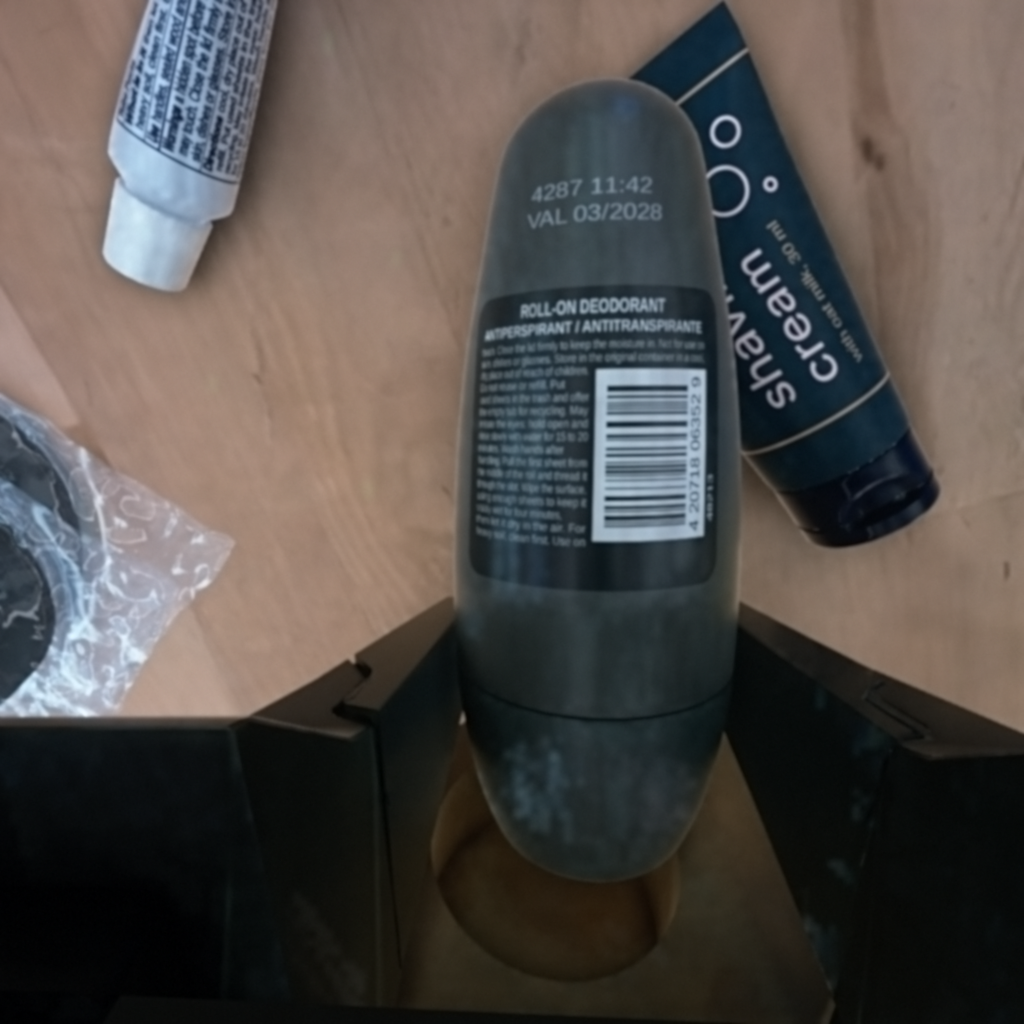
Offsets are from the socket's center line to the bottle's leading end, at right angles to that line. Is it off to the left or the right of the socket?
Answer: right

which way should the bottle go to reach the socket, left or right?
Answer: left

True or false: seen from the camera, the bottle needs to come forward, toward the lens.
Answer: True

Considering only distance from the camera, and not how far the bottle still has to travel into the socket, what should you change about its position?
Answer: Move it closer to the camera

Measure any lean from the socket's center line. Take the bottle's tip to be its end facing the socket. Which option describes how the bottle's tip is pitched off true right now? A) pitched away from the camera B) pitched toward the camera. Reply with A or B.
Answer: B

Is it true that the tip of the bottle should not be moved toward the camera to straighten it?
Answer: Yes

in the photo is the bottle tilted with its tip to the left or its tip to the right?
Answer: right

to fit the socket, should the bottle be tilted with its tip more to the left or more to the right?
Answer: left
